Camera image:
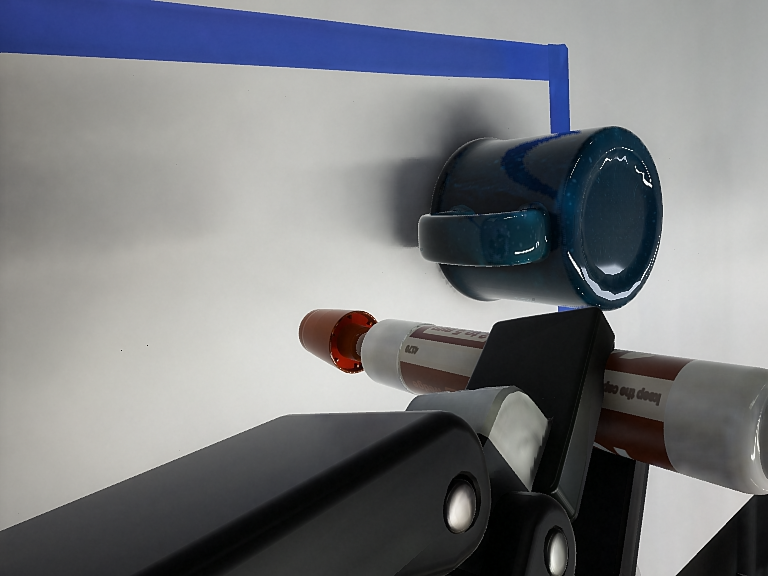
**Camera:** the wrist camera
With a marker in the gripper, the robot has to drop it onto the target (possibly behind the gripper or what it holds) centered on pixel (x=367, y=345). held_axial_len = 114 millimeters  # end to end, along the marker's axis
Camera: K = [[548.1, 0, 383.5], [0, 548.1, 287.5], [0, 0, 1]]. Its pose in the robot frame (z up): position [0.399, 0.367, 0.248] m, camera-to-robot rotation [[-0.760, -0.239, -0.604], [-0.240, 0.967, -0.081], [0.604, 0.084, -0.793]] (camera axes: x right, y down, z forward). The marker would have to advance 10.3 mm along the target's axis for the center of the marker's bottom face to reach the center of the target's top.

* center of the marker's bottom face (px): (388, 351)
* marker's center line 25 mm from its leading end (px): (448, 364)
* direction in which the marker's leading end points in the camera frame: [-0.57, -0.03, 0.82]
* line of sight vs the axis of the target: 37°
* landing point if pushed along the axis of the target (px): (366, 345)
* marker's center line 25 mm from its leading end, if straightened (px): (452, 370)
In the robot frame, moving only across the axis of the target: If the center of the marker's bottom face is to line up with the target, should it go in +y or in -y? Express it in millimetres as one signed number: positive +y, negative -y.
0.0
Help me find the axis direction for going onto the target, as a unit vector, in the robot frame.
[0.00, 0.00, -1.00]
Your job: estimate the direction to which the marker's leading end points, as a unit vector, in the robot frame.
[-0.06, 0.04, -1.00]
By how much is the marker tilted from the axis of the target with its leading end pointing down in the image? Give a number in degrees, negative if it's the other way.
+2
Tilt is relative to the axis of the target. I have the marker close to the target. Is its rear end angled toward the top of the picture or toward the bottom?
Top
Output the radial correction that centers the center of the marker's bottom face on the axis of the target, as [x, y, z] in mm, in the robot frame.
[-0.3, 0.0, 0.0]
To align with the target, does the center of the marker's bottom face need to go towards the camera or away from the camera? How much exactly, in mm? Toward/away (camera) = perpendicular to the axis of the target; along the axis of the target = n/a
0.3 mm away
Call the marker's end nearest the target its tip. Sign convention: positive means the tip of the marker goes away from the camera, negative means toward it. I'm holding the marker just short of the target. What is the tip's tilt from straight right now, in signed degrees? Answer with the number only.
4
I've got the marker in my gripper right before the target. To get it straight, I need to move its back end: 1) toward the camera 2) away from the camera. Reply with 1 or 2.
2
